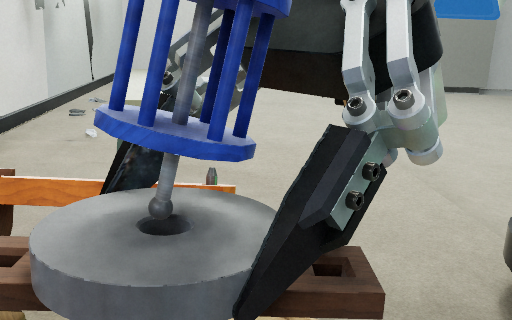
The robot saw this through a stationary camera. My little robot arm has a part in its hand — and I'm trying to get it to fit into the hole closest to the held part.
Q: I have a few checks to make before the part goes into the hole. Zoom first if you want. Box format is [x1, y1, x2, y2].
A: [100, 110, 230, 240]
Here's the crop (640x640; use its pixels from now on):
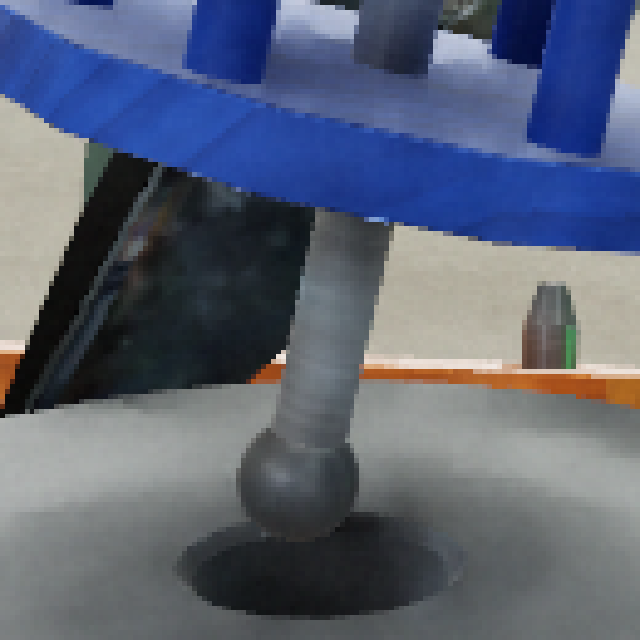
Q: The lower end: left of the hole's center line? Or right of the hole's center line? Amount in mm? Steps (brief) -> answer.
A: Lower end at (286, 536), hole at (321, 563)
Gap along the axis ≈ 1.0 mm
Pushed straight in, it lands at (286, 550)
Its miss has a component of 35.2 px left
Scale that way ≈ 15.52 px/mm
Offset = 35.2 / 15.52 = 2.3 mm
So: left, 2.3 mm
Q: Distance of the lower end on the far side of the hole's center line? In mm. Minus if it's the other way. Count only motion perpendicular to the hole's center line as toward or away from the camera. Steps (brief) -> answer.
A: Lower end at (286, 536), hole at (321, 563)
Gap along the axis ≈ 1.0 mm
Pushed straight in, it lands at (286, 550)
Its miss has a component of 13.9 px away from the camera
Scale that way ≈ 5.68 px/mm
Offset = 13.9 / 5.68 = 2.4 mm
So: +2.4
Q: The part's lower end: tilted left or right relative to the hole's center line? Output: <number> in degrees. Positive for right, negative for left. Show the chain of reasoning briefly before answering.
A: Lower end at (286, 536)
20 mm back along its center line: (349, 246)
If it were straight, that would be at (283, 242)
The difference has a component of 65.9 px right
At about 15.85 px/mm, that's 65.9 / 15.85 = 4.2 mm
Its rear end leans asin(4.2 / 20) = 12° that way, so its lower end points left
So: -12
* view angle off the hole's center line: 68 degrees
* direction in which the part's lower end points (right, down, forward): [-0.24, 0.96, 0.18]
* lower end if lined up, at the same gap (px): (321, 548)
